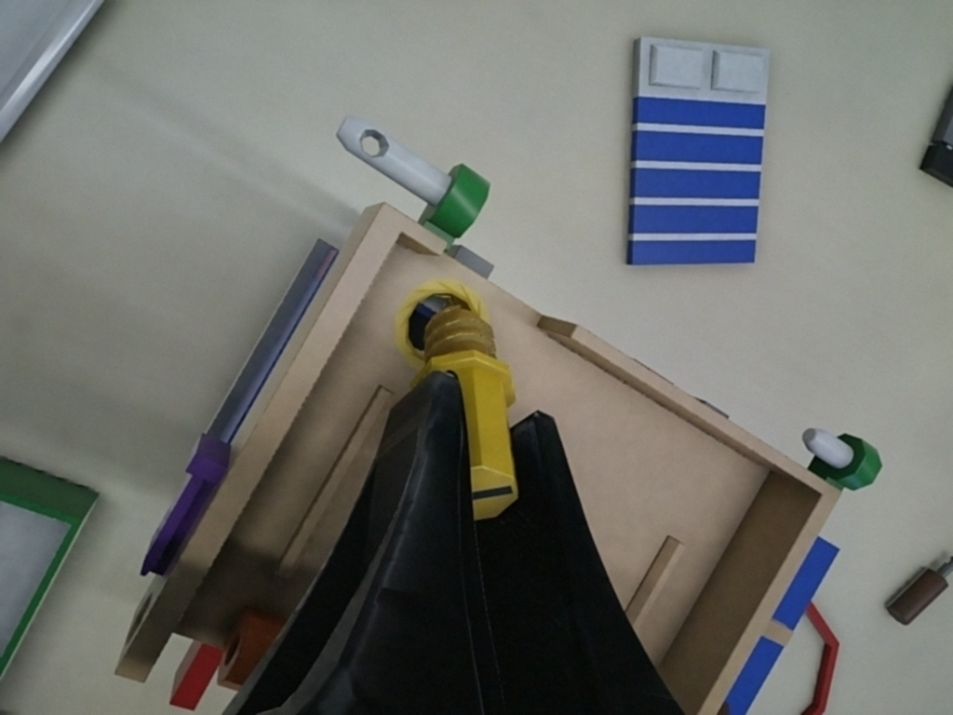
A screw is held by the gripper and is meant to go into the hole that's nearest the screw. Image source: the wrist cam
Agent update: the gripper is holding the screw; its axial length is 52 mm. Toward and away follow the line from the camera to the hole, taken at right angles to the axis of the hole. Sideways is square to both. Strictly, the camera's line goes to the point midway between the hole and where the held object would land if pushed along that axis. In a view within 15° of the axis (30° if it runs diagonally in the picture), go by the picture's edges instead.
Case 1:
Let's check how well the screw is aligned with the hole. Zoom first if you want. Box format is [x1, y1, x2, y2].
[310, 220, 530, 440]
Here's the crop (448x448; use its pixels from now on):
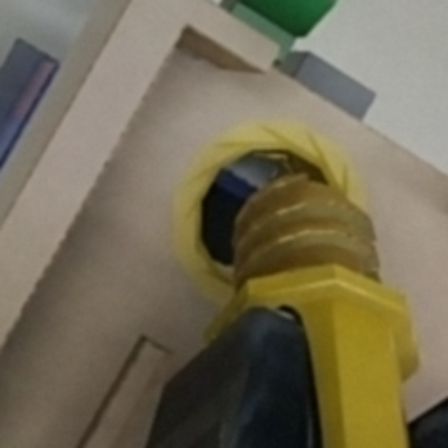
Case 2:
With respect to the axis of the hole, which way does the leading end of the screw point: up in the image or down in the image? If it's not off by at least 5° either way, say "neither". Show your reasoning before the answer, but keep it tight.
Leading end at (302, 221)
20 mm back along its center line: (311, 333)
If it were straight, that would be at (350, 243)
The difference has a component of 98.5 px down in the image
At about 8.5 px/mm, that's 98.5 / 8.5 = 11.6 mm
Its tail end leans asin(11.6 / 20) = 35° that way, so its leading end points up in the image
Answer: Up
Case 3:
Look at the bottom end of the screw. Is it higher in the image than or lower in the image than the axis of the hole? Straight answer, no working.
Higher
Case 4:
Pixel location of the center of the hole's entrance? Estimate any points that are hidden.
(271, 220)
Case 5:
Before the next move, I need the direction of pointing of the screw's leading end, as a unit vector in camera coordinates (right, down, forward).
[-0.07, -0.70, 0.71]
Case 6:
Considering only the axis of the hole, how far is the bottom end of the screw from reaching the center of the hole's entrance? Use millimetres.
9.9 mm
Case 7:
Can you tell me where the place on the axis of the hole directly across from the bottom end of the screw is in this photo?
(291, 230)
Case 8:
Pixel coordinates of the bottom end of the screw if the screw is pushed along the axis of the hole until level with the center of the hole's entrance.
(282, 211)
